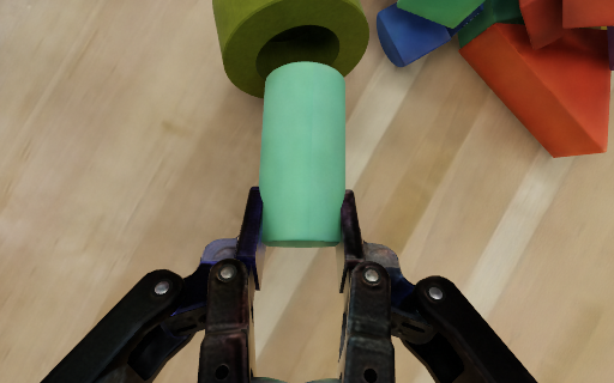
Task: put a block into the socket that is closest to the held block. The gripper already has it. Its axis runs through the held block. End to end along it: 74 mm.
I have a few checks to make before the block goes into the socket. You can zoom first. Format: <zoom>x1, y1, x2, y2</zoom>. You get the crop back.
<zoom>130, 0, 510, 380</zoom>
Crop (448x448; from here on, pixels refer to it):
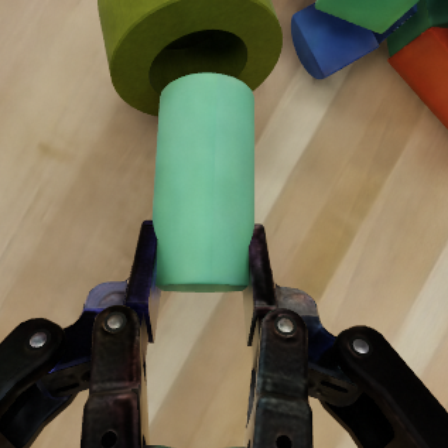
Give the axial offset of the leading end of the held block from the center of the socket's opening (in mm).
12.5
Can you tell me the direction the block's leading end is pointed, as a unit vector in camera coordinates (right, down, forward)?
[0.02, -0.97, 0.24]
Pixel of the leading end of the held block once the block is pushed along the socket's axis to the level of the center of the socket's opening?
(199, 73)
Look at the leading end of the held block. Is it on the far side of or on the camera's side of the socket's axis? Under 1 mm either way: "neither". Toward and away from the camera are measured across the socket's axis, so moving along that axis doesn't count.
far side
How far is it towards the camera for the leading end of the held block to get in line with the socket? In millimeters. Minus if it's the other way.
3.0
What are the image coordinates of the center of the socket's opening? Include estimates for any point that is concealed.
(198, 69)
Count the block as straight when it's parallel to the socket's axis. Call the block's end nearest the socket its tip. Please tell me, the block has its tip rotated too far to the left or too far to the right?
Too far to the right.
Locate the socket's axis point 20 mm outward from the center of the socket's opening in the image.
(210, 112)
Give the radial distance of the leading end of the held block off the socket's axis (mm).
3.0
